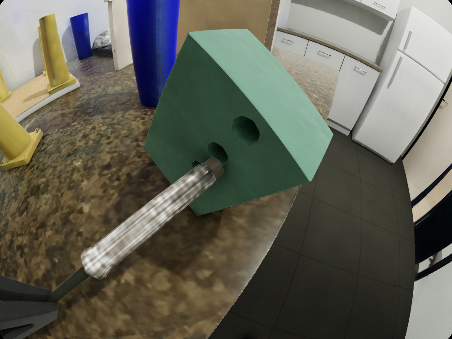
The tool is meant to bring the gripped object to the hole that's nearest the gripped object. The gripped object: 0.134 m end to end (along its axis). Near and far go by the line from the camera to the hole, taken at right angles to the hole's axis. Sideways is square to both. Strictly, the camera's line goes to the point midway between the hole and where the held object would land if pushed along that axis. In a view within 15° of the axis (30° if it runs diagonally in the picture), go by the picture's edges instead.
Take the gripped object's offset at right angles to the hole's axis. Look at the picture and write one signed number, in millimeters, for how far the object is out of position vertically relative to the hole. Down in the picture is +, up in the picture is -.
+3.8 mm
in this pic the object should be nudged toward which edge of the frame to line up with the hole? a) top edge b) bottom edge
a
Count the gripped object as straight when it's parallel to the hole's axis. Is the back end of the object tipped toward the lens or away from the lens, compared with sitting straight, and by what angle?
Away from the lens, 12°
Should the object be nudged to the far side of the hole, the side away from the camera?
No
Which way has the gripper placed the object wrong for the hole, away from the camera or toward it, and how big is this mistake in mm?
Away from the camera, 2.1 mm.
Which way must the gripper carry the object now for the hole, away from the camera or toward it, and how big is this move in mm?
Toward the camera, 2.1 mm.
